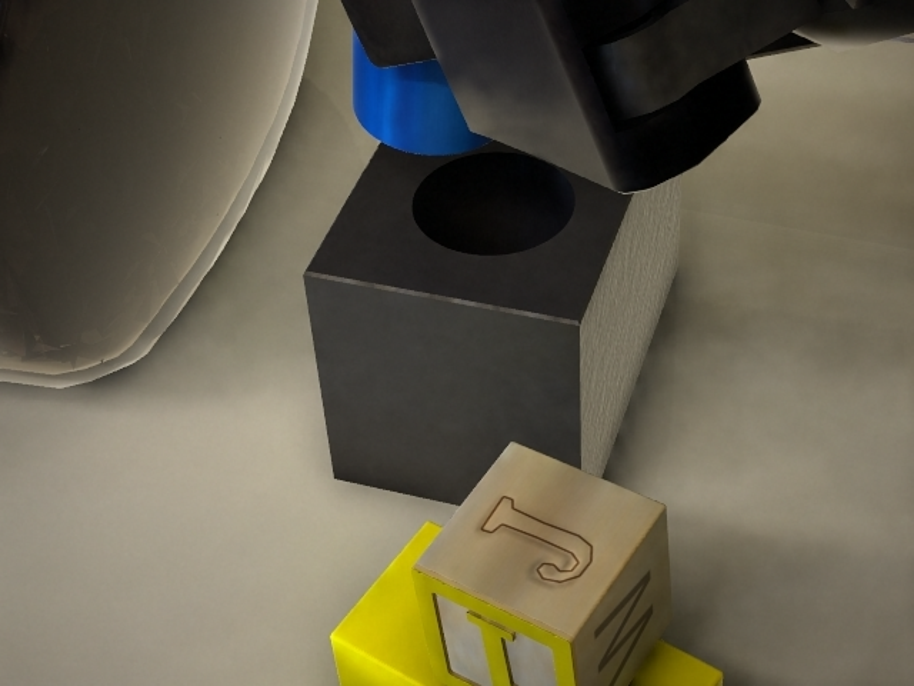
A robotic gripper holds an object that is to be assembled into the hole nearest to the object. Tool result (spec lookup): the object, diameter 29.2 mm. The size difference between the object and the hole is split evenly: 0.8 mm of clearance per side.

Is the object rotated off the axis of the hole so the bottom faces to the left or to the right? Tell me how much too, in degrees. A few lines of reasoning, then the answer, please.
Bottom at (433, 105)
10 mm back along its center line: (434, 61)
If it were straight, that would be at (429, 60)
The difference has a component of 5.5 px to the right
At about 5.61 px/mm, that's 5.5 / 5.61 = 1.0 mm
Its back end leans asin(1.0 / 10) = 6° that way, so its bottom points to the left
Answer: Left, 6 deg
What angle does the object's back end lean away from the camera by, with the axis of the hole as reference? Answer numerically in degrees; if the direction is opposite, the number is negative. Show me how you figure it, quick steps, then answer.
Bottom at (433, 105)
10 mm back along its center line: (434, 61)
If it were straight, that would be at (429, 60)
The difference has a component of 1.3 px nearer to the camera
At about 3.23 px/mm, that's 1.3 / 3.23 = 0.4 mm
Its back end leans asin(0.4 / 10) = 2° that way, so its bottom points further from the camera
Answer: -2
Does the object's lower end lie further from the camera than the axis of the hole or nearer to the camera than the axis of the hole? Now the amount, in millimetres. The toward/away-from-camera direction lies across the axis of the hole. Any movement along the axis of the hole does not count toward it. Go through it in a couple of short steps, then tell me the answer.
Bottom at (433, 105), hole at (493, 202)
Gap along the axis ≈ 21.2 mm
Pushed straight in, it lands at (440, 196)
Its miss has a component of 9.1 px further from the camera
Scale that way ≈ 3.33 px/mm
Offset = 9.1 / 3.33 = 2.7 mm
Answer: Further, 2.7 mm
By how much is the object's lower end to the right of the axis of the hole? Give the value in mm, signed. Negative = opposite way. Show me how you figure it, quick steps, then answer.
Bottom at (433, 105), hole at (493, 202)
Gap along the axis ≈ 21.2 mm
Pushed straight in, it lands at (440, 196)
Its miss has a component of 52.8 px to the left
Scale that way ≈ 5.27 px/mm
Offset = 52.8 / 5.27 = 10.0 mm
Answer: -10.0
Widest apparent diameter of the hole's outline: 163 px
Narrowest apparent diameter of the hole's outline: 103 px
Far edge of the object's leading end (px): (430, 57)
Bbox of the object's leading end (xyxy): [352, 57, 512, 157]
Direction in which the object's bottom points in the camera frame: [-0.04, 0.70, 0.72]
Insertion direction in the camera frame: [0.05, 0.72, 0.69]
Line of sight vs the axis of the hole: 51 deg
